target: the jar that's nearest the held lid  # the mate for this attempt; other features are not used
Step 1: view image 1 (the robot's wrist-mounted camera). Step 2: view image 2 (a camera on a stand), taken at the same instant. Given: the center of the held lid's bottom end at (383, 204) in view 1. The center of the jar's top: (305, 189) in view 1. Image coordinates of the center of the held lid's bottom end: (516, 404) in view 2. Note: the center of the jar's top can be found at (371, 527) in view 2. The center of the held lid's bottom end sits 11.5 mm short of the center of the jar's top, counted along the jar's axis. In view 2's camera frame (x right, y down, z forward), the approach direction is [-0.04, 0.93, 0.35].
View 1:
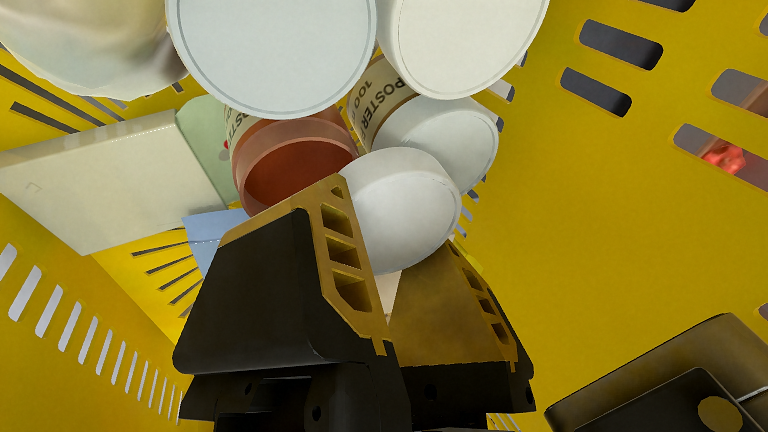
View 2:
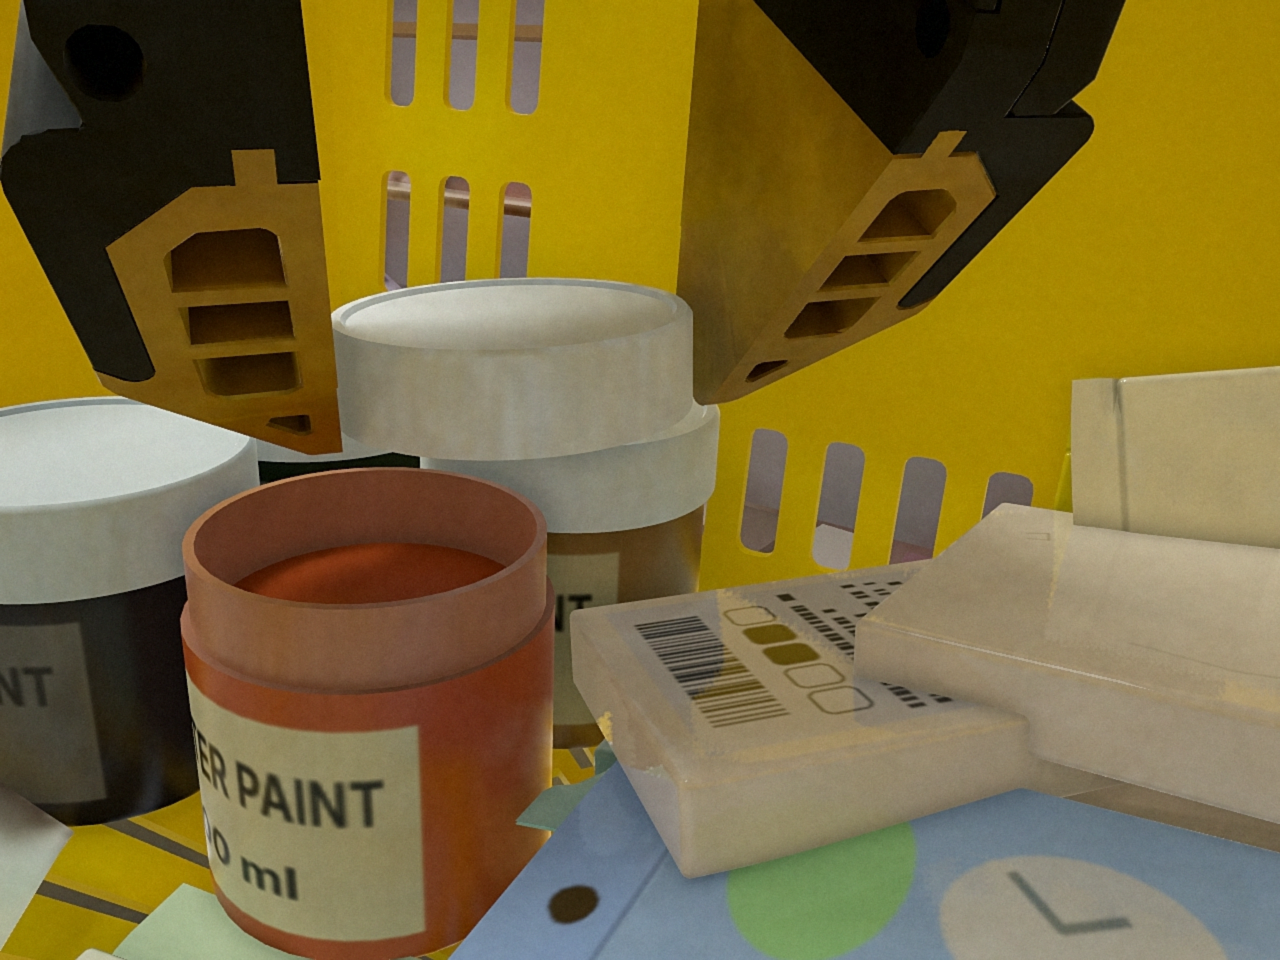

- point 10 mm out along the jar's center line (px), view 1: (311, 207)
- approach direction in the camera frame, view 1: [-0.35, -0.71, 0.62]
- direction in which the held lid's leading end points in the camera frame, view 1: [-0.33, -0.67, 0.66]
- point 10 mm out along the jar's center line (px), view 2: (367, 459)
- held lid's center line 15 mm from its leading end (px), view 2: (511, 308)
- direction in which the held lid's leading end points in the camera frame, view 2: [0.01, 0.94, 0.35]
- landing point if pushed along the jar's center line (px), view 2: (516, 474)
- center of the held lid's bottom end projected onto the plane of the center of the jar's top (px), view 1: (374, 185)
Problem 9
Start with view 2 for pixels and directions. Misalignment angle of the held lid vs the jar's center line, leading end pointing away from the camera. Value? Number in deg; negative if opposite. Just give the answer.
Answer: -1
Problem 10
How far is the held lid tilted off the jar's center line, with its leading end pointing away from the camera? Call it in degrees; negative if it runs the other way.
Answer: -1
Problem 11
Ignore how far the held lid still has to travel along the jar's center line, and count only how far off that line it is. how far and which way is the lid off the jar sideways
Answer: 21.2 mm right
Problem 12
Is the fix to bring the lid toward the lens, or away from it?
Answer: Toward the lens, 19.7 mm.
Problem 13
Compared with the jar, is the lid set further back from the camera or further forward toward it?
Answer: Further back
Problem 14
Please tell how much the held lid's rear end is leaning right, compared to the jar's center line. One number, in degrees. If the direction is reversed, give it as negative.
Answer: -3
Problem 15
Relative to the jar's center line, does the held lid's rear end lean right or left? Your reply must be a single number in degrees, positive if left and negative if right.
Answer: 3
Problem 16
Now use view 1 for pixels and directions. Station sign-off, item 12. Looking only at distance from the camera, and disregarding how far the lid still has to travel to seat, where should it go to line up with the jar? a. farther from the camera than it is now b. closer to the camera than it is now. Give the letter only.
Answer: b
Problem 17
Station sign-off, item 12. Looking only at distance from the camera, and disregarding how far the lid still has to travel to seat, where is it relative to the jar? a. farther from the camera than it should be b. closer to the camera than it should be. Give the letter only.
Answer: a
